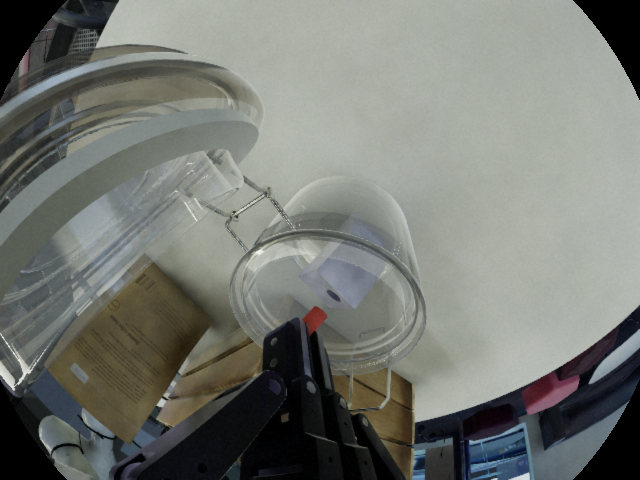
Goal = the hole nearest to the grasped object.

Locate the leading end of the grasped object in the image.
x=321, y=311

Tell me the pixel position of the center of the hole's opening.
x=333, y=295

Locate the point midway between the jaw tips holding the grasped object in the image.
x=296, y=333

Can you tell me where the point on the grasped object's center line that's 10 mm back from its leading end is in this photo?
x=309, y=324

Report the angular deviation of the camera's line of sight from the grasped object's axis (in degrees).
77.5°

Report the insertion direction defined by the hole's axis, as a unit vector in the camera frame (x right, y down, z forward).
[0.63, -0.65, 0.43]

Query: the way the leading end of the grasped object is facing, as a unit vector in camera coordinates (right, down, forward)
[0.64, -0.65, 0.42]

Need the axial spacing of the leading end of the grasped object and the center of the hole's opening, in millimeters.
10.5 mm

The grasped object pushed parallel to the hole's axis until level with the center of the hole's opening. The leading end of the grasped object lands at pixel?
x=333, y=297
